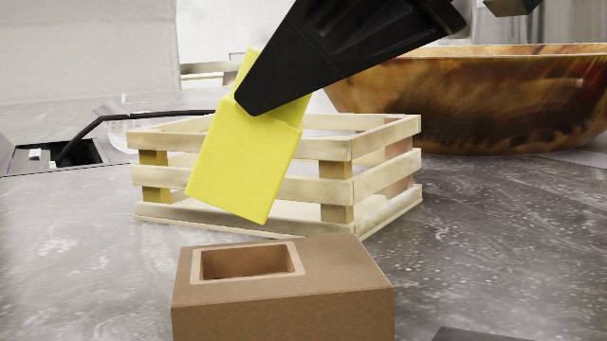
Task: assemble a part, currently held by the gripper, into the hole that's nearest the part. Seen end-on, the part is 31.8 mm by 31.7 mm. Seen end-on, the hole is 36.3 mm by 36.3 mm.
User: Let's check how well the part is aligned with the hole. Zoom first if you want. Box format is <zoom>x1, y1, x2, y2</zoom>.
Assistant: <zoom>120, 80, 380, 340</zoom>
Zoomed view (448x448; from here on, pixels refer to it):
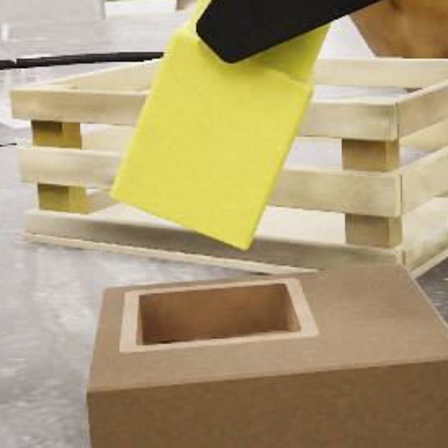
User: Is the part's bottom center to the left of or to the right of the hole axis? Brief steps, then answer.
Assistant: Bottom at (186,205), hole at (216,312)
Gap along the axis ≈ 26.4 mm
Pushed straight in, it lands at (194,316)
Its miss has a component of 22.3 px to the left
Scale that way ≈ 4.35 px/mm
Offset = 22.3 / 4.35 = 5.1 mm
=> left
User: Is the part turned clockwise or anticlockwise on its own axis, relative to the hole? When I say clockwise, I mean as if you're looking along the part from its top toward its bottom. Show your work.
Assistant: Across its bottom, its midline runs from (120,179) to (251,231)
Matched to the hole, that would run from (119,182) to (251,228)
So it's rolled about 7° clockwise
=> clockwise
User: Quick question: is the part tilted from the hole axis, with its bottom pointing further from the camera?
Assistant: yes
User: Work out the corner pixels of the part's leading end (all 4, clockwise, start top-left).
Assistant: (131,164), (255,213), (247,251), (107,197)
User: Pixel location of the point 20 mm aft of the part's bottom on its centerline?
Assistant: (218,125)
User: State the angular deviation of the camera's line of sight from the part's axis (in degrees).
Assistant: 74 degrees
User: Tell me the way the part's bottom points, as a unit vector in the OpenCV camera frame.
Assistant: [-0.38, 0.90, 0.19]
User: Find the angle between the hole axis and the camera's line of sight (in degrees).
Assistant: 71 degrees
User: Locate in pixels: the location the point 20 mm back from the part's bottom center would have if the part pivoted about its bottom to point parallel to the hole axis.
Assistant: (180,118)
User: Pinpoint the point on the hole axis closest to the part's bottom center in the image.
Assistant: (209,202)
